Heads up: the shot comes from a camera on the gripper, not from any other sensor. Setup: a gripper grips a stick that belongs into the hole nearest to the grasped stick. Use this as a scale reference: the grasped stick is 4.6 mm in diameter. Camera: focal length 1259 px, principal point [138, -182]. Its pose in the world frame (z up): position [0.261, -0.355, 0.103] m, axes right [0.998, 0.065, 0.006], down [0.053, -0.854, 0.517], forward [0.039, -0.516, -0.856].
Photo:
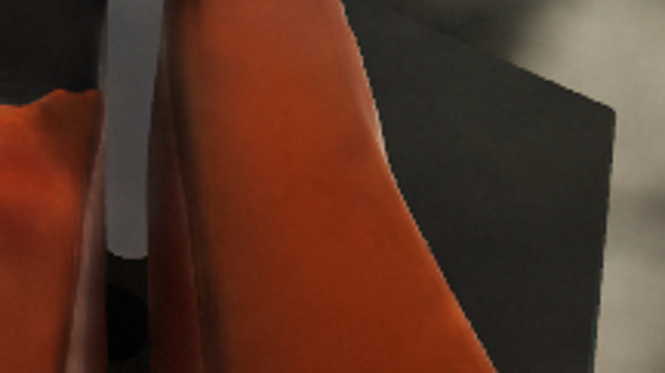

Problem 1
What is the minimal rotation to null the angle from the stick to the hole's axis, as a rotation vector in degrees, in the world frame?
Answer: [1, 0, -12]
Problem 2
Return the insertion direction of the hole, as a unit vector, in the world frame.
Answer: [-0.17, -0.99, 0.00]
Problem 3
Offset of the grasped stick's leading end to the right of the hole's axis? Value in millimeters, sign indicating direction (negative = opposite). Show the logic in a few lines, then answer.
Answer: Leading end at [132, 242], hole at [111, 321]
Gap along the axis ≈ 8.0 mm
Pushed straight in, it lands at [104, 321]
Its miss has a component of 6.6 px left
Scale that way ≈ 14.95 px/mm
Offset = 6.6 / 14.95 = 0.4 mm
Final answer: -0.4
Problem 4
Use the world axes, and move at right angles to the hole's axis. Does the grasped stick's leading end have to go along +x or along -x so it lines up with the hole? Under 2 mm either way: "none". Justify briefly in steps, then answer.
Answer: Move right ≈ 0.4 mm, along [0.95, -0.16, 0.27]
Move to the far side ≈ 0.2 mm, along [0.26, -0.05, -0.96]
x: 0.4 × 0.95 + 0.2 × 0.26 = 0.4 mm
Final answer: none
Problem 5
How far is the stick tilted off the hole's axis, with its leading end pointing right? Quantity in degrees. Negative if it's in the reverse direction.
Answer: +11
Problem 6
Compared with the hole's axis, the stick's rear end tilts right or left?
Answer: Left
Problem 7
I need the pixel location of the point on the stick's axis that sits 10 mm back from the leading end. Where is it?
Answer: [136, 127]
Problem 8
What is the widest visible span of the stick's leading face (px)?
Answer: 69
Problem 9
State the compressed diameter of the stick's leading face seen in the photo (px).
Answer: 55
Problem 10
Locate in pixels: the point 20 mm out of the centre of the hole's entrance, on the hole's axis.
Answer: [186, 108]
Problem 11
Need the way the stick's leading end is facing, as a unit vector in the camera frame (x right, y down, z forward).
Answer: [-0.03, 0.86, 0.51]
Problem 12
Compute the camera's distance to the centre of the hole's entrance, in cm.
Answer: 9.1 cm
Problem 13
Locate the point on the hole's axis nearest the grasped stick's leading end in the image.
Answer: [139, 242]
